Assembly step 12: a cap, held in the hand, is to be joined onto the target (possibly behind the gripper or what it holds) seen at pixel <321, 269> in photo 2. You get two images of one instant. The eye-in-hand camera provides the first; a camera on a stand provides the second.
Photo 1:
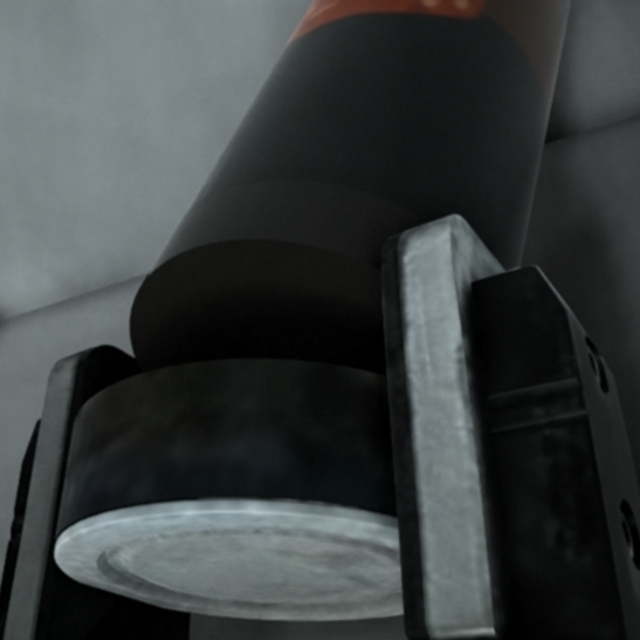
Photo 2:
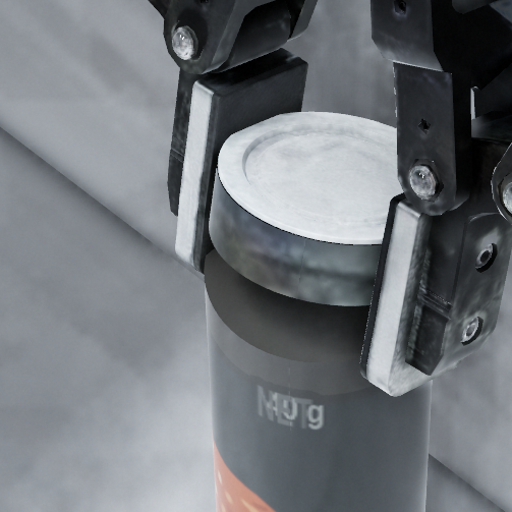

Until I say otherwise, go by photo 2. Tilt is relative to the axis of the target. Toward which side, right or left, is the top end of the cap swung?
right
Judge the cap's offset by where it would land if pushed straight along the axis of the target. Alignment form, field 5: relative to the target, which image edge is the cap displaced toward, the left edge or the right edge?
Right edge
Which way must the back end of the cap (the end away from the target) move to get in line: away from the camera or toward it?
Toward it
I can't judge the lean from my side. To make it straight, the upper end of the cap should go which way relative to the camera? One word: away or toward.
toward
